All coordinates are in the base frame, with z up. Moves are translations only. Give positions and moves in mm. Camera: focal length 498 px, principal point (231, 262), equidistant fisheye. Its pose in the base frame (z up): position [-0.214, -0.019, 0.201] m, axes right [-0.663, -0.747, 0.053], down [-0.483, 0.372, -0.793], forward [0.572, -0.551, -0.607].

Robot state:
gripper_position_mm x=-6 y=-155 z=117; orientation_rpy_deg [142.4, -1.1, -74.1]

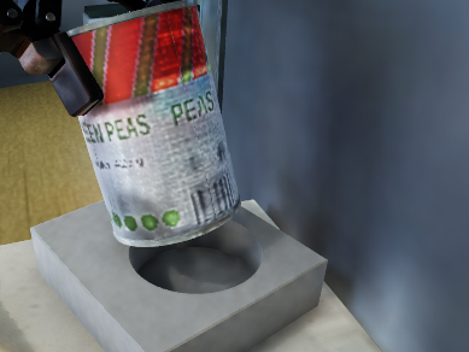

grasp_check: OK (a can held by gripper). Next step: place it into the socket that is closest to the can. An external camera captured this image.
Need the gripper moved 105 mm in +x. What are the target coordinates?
x=99 y=-155 z=117

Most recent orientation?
[142.4, -1.1, -74.1]

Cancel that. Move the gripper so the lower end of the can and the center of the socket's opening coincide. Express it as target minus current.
x=-16 y=-1 z=-16
